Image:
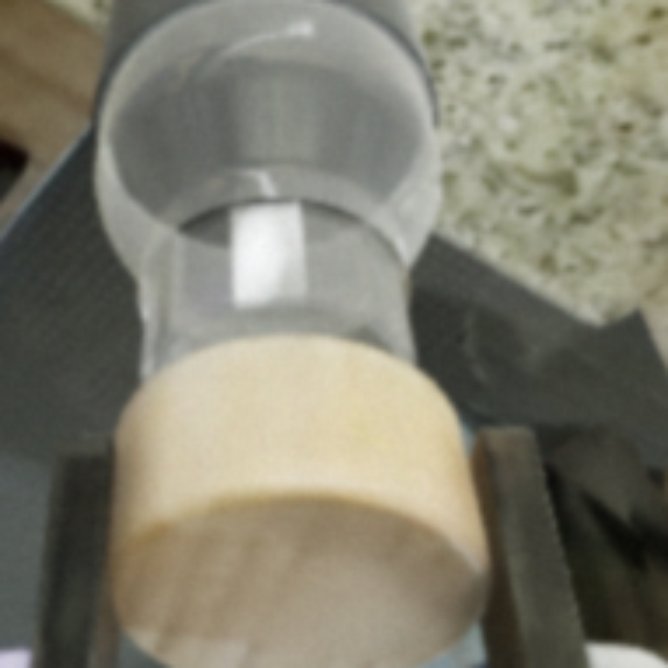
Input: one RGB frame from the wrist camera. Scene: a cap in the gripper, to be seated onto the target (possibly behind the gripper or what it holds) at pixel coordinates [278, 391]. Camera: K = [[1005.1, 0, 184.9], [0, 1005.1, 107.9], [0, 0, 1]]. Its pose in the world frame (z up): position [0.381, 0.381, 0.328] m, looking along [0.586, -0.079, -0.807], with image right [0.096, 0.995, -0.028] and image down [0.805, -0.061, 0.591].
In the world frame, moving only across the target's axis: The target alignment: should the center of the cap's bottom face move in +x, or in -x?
+x
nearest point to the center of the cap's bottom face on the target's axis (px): (282, 458)
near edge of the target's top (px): (272, 294)
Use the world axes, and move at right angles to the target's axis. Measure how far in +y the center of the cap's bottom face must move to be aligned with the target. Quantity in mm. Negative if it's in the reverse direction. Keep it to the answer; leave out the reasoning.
-0.5
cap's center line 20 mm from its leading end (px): (294, 580)
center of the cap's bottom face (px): (285, 447)
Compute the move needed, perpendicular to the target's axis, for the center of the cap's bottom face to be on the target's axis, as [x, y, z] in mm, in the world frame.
[2.6, -0.5, 0.0]
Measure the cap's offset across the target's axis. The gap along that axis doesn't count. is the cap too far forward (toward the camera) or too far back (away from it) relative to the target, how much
too far forward, 2.6 mm
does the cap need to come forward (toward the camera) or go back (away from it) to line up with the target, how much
back, 2.6 mm
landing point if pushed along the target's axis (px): (281, 380)
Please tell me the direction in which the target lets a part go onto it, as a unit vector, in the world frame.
[0.00, 0.00, -1.00]
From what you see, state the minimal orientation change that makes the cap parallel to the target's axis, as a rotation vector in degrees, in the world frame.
[0, 1, 0]
